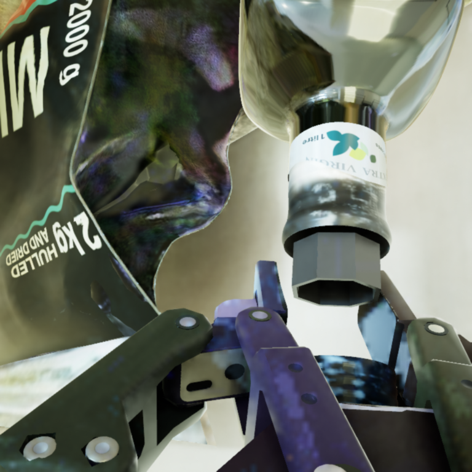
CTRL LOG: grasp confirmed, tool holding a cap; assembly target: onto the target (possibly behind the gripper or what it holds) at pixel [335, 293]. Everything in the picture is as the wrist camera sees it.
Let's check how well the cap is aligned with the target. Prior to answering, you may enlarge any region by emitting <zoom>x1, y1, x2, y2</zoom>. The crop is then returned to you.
<zoom>250, 210, 460, 420</zoom>
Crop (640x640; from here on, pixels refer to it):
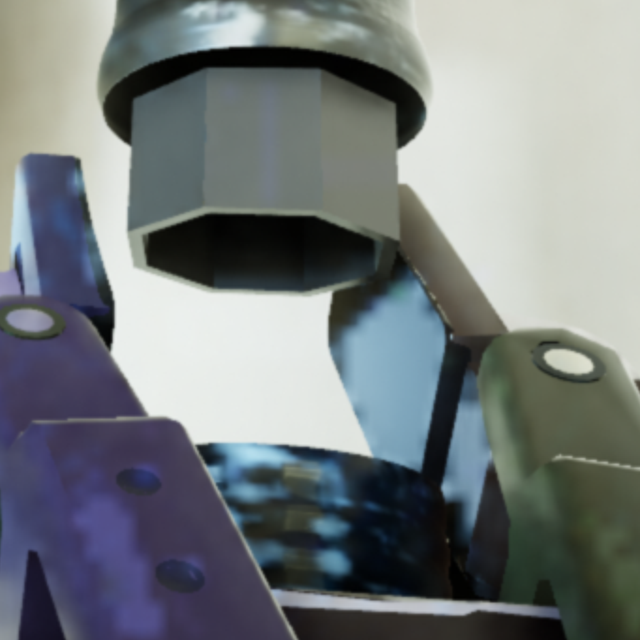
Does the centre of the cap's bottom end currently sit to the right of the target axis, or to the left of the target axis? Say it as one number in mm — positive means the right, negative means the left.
0.1
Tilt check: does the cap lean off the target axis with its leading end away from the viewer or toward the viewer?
Away
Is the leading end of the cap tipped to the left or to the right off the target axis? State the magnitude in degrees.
Left, 1°
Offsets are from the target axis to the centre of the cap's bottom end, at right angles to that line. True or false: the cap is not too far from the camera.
False
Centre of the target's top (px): (259, 255)
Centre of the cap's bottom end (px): (259, 491)
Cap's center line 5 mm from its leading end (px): (259, 547)
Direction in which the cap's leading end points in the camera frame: [0.09, -0.87, 0.48]
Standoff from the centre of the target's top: 22.3 mm
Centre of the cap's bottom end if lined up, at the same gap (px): (257, 489)
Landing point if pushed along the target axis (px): (261, 258)
